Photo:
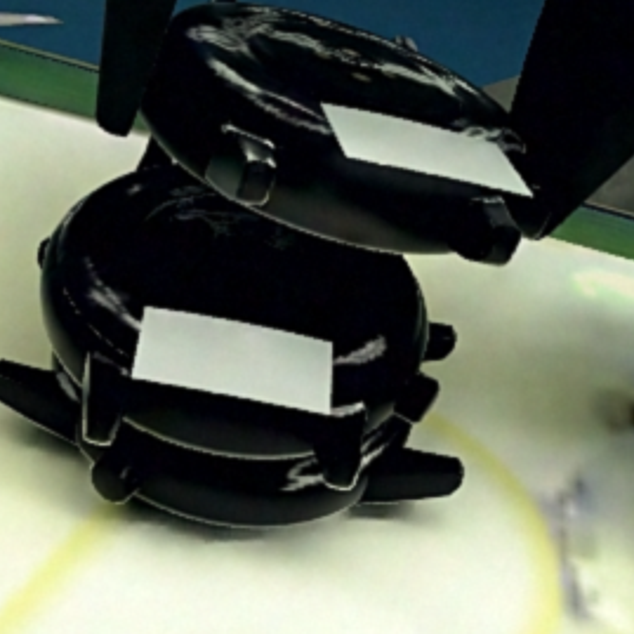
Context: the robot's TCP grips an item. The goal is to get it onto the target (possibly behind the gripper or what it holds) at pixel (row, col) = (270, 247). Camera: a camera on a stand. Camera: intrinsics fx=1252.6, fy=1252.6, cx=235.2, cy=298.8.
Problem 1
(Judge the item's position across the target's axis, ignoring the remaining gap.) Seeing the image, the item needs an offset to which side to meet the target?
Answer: The left

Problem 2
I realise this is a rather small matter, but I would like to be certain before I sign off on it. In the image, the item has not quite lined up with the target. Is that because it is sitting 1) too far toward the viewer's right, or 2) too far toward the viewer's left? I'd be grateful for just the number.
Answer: 1

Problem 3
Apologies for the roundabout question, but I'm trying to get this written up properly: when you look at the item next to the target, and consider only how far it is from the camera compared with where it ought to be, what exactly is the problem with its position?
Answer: It's too far from the camera

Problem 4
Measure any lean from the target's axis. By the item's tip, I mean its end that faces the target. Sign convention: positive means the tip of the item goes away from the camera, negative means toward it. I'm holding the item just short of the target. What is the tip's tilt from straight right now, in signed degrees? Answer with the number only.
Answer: -10

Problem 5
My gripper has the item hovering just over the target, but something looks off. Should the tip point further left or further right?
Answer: Further right.

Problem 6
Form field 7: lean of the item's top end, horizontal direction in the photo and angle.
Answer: Right, 5°
